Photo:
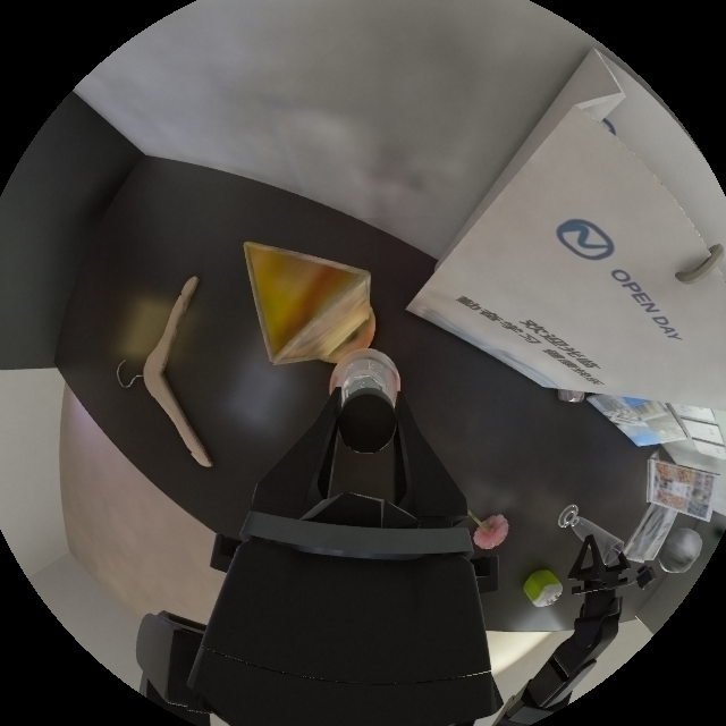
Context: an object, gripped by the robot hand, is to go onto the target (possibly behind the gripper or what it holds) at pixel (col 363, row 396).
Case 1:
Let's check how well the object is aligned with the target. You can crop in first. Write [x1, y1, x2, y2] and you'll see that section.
[320, 340, 450, 470]
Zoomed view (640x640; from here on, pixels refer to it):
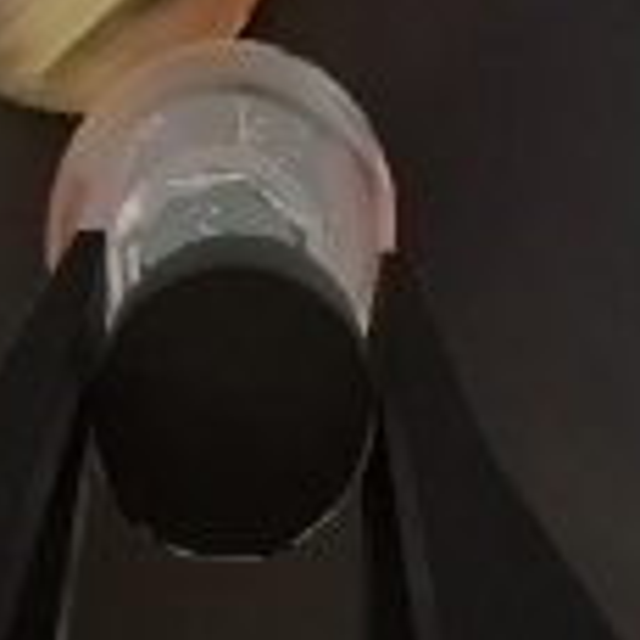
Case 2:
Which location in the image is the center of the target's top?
[214, 277]
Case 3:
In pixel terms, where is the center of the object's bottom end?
[233, 376]
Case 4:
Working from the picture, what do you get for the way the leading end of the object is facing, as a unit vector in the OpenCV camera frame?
[0.03, -0.11, 0.99]
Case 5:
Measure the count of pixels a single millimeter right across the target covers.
7.4
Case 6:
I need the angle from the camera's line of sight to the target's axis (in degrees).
8°
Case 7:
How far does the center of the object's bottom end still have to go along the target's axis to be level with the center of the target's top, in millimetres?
Hard to tell when looking along the axis: probably 25 to 45 mm. A look from the side would settle it.
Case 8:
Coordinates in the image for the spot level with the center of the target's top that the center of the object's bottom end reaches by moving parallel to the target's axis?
[234, 328]
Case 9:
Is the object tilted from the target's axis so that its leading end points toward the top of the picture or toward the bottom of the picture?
up
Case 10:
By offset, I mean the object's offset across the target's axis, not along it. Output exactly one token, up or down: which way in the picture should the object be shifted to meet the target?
up
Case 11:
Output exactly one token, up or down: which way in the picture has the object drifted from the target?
down
